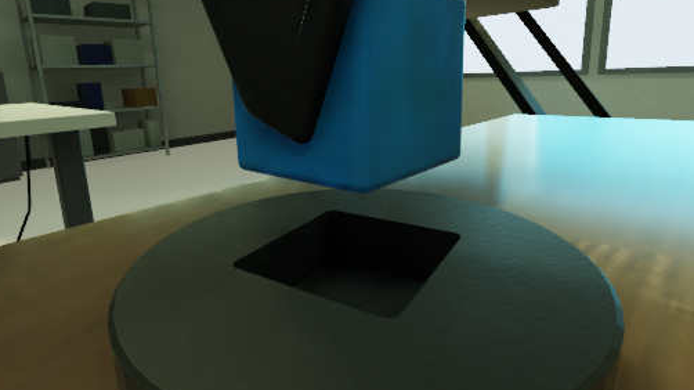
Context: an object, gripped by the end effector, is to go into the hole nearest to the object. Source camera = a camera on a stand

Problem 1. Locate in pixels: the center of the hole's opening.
(352, 248)
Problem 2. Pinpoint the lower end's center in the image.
(351, 164)
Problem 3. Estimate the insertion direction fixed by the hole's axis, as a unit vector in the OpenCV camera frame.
[0.04, 0.98, 0.20]
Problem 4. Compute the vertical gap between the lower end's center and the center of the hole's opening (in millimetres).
17.6 mm
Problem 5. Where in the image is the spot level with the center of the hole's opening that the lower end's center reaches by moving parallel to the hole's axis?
(353, 255)
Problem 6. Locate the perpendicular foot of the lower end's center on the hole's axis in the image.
(350, 161)
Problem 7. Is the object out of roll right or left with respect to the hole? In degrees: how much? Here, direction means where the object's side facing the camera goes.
left, 9°
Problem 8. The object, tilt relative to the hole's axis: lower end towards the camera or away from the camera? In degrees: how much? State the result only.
towards, 1°
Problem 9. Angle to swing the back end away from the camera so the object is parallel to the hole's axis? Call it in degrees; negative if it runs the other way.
-1
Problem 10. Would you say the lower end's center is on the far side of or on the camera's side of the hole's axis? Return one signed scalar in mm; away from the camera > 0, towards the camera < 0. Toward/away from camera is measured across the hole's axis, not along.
-3.1
